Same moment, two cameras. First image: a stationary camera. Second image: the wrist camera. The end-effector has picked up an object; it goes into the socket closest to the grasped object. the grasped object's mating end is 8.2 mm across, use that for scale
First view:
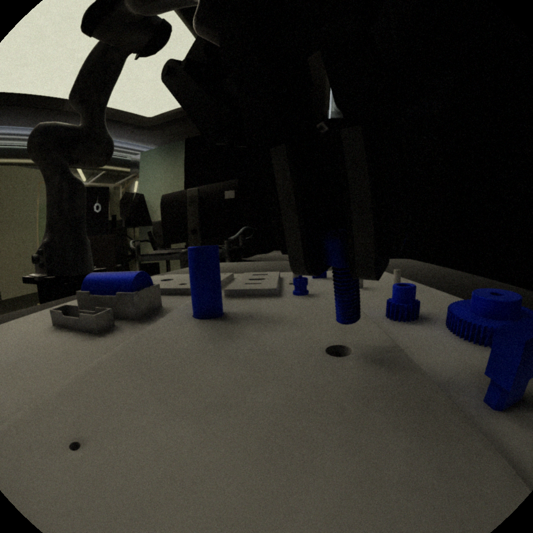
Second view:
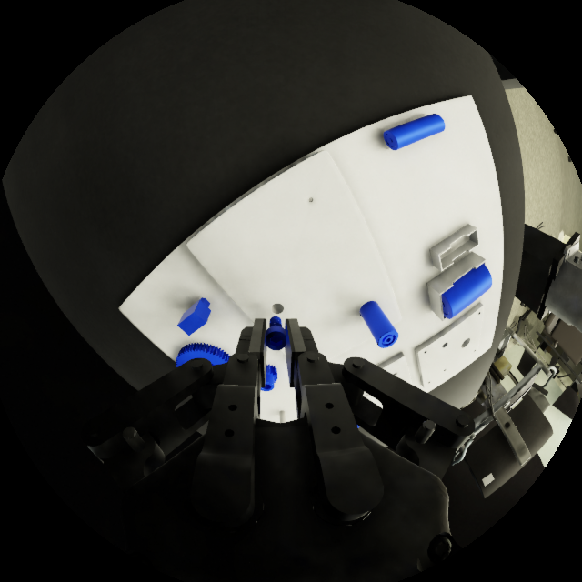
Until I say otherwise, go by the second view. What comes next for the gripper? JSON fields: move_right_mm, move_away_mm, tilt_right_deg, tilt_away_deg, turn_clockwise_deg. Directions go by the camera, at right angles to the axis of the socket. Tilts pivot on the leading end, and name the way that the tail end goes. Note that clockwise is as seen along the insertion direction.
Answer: {"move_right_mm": 1.6, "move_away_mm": -3.1, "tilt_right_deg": 0, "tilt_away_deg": 15, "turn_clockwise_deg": 0}
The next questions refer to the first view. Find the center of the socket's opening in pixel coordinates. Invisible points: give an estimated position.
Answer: [339, 350]
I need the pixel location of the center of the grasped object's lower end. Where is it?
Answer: [348, 318]
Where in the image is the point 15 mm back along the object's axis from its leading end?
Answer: [345, 276]
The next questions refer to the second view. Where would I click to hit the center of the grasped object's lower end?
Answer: [275, 321]
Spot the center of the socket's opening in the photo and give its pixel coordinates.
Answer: [277, 308]
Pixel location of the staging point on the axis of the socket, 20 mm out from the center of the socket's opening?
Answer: [278, 326]
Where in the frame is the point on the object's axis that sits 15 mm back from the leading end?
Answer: [275, 331]
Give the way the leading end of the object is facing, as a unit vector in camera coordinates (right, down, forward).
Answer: [-0.08, -0.26, 0.96]
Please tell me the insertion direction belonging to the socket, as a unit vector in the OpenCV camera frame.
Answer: [-0.08, -0.50, 0.86]
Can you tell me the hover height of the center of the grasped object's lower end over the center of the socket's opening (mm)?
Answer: 10.8
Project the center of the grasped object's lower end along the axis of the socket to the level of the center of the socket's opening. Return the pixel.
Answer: [275, 312]
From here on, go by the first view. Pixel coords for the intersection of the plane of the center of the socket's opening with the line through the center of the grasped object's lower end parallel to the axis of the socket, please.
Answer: [346, 347]
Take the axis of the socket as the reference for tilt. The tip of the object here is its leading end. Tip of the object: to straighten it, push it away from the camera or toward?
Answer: Toward
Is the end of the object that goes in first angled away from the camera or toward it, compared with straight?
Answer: away
